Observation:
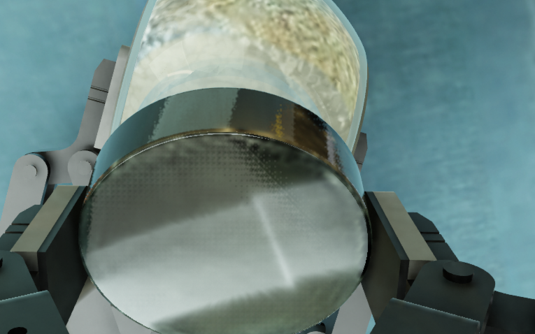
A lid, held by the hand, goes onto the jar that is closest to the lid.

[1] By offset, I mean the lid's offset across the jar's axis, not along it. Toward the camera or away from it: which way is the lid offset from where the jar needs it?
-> Toward
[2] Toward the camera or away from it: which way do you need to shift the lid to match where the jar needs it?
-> Away
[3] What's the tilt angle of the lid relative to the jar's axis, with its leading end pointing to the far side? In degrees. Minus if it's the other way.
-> -10.7
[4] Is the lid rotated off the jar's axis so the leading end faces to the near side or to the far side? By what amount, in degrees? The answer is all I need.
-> 10.7° to the near side
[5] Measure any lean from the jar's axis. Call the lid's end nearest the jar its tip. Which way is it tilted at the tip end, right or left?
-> left
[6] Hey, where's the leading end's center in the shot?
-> (225, 203)
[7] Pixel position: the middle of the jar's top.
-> (225, 178)
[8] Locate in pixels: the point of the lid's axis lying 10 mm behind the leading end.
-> (224, 231)
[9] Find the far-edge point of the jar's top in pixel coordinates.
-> (218, 268)
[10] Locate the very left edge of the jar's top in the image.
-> (117, 169)
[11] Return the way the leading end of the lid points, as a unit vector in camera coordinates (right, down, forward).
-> [0.03, -0.58, 0.81]
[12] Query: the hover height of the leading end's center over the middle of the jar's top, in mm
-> 24.2
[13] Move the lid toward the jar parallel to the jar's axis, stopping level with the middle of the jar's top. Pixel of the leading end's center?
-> (229, 160)
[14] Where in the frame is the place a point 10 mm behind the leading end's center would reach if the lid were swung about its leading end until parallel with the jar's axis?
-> (223, 224)
